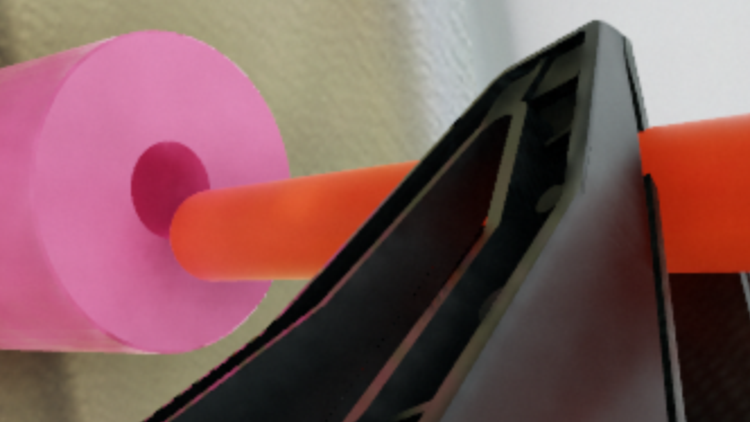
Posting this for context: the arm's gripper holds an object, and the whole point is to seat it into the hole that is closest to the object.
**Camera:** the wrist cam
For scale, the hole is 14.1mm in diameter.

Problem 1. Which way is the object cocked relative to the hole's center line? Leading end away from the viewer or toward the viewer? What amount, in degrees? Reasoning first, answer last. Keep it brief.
Leading end at (209, 235)
50 mm back along its center line: (393, 220)
If it were straight, that would be at (482, 214)
The difference has a component of 78.5 px toward the viewer
At about 6.31 px/mm, that's 78.5 / 6.31 = 12.4 mm
Its rear end leans asin(12.4 / 50) = 14° that way, so its leading end points away from the viewer
Final answer: away, 14°
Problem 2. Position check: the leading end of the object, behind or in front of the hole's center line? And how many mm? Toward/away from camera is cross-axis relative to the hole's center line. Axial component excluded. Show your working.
Leading end at (209, 235), hole at (171, 190)
Gap along the axis ≈ 6.9 mm
Pushed straight in, it lands at (179, 238)
Its miss has a component of 3.1 px away from the viewer
Scale that way ≈ 5.61 px/mm
Offset = 3.1 / 5.61 = 0.6 mm
Final answer: behind, 0.6 mm
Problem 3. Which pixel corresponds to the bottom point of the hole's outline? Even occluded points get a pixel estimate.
(176, 239)
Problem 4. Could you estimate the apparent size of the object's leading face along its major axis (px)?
91 px
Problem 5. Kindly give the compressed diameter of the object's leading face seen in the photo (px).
82 px
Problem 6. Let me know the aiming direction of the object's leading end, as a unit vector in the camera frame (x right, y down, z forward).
[-0.38, 0.09, 0.92]
